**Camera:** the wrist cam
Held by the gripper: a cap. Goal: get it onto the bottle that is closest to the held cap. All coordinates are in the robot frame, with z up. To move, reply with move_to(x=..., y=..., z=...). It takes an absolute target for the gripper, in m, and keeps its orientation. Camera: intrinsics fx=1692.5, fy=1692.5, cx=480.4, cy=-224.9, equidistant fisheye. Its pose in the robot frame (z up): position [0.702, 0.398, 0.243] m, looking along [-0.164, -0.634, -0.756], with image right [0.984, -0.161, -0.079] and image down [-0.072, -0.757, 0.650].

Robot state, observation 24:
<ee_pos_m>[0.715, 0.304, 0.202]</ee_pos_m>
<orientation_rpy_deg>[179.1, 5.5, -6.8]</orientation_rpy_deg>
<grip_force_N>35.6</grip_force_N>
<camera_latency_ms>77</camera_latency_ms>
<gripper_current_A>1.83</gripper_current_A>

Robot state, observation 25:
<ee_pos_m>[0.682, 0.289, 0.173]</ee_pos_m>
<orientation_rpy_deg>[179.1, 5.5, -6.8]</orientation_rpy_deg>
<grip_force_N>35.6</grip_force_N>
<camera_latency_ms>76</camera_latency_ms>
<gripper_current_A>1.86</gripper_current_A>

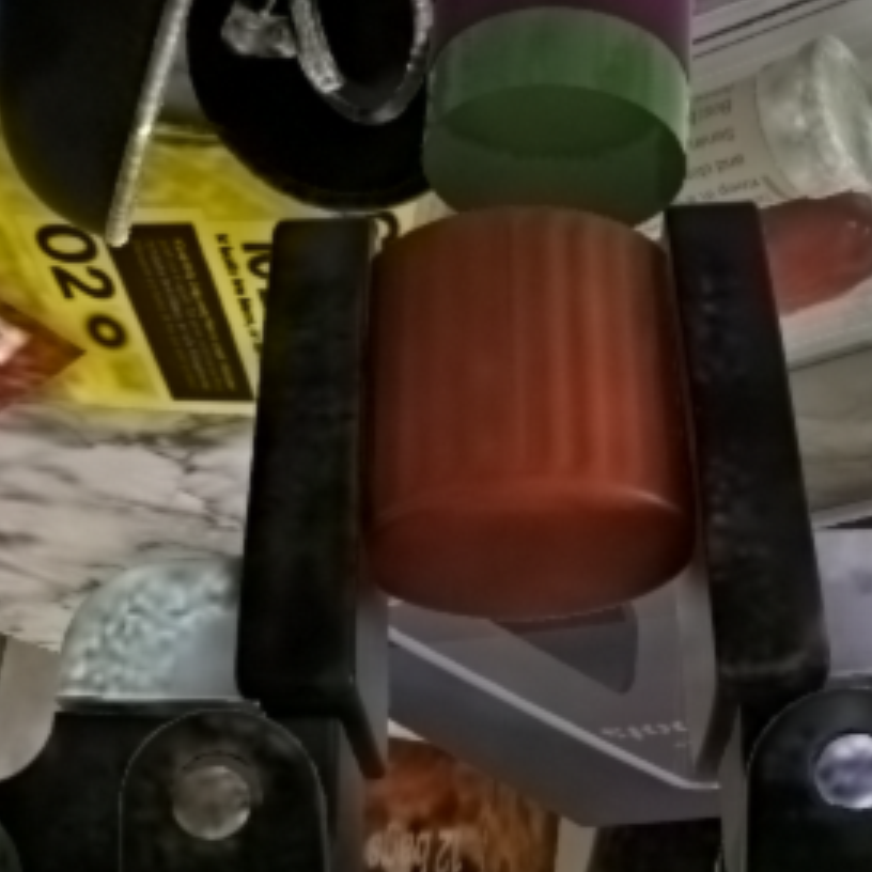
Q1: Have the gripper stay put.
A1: move_to(x=0.682, y=0.289, z=0.173)

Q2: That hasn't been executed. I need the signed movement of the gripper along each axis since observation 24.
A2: [-0.033, -0.015, -0.029]

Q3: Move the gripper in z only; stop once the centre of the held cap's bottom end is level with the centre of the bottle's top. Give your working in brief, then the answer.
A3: Now at [0.682, 0.289, 0.173]
Move by [0.000, 0.000, -0.011]
x: 0.682 + 0.000 = 0.682
y: 0.289 + 0.000 = 0.289
z: 0.173 - 0.011 = 0.162
So: move_to(x=0.682, y=0.289, z=0.162)
